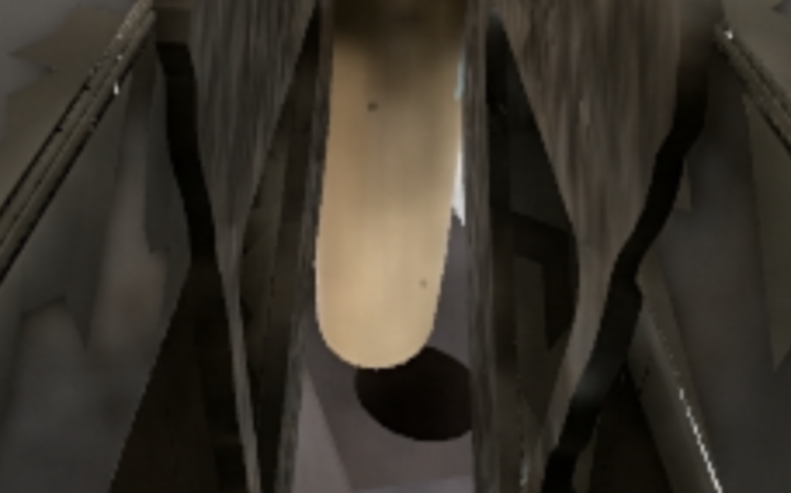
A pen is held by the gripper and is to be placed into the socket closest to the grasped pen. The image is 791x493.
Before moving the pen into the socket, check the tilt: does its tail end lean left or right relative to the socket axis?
left

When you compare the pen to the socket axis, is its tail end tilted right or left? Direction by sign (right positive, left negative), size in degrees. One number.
-7.9

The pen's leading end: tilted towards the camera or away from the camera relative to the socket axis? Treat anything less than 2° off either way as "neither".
away

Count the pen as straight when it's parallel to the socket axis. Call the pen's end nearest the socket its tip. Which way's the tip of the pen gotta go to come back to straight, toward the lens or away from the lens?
Toward
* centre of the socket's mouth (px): (419, 390)
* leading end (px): (373, 344)
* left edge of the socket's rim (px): (356, 370)
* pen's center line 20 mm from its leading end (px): (384, 177)
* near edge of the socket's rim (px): (406, 437)
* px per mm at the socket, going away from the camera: 7.5
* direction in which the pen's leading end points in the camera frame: [-0.07, 0.71, 0.71]
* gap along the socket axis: 4.3 mm
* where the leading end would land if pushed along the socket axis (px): (364, 376)
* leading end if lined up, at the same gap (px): (430, 358)
